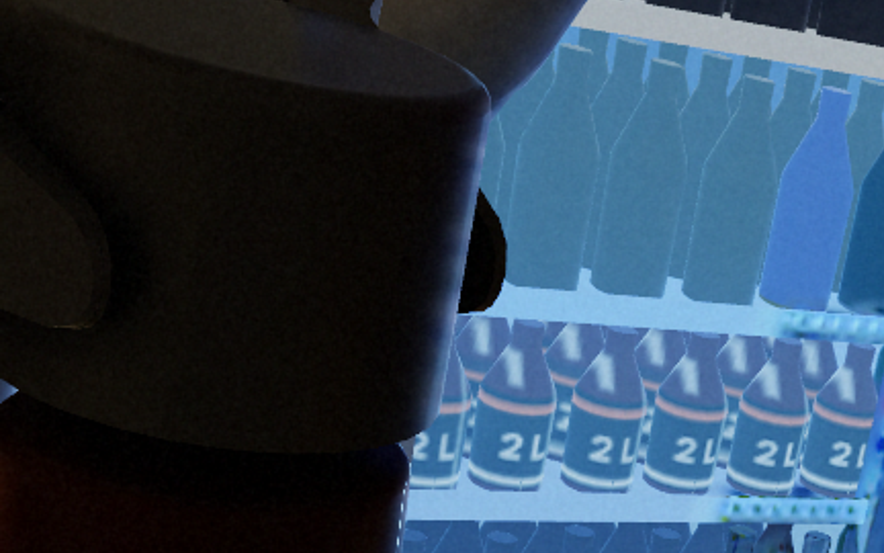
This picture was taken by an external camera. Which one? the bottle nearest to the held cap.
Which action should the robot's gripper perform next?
Shift the held cap 0.07 cm towards the camera. Then slide it straight on.
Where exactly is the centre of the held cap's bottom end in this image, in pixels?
(216, 367)
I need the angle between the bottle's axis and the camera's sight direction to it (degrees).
69°
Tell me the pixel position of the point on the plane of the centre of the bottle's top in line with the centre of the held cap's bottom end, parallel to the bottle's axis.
(210, 429)
